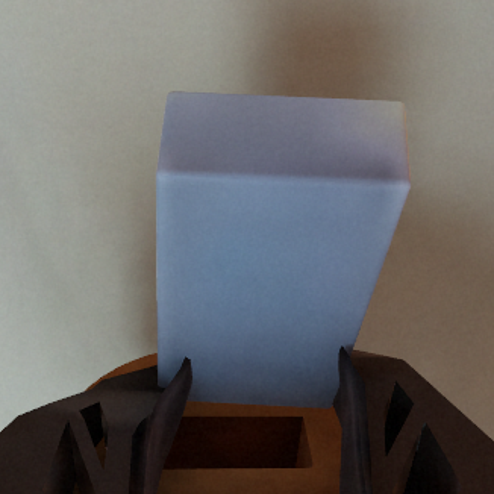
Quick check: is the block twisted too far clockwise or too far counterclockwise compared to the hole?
clockwise
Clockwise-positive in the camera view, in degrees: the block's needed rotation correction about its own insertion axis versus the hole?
-6°
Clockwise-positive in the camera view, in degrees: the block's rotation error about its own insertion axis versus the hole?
6°
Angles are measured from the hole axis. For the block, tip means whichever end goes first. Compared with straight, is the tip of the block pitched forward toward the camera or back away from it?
The tip is pitched back away from the camera.
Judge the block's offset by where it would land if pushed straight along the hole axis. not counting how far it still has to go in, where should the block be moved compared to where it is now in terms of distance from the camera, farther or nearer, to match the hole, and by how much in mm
nearer, 2.9 mm
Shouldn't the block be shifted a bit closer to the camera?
Yes
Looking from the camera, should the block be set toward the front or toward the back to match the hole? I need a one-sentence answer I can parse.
It should be set toward the front.
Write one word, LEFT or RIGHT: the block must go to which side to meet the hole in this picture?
LEFT
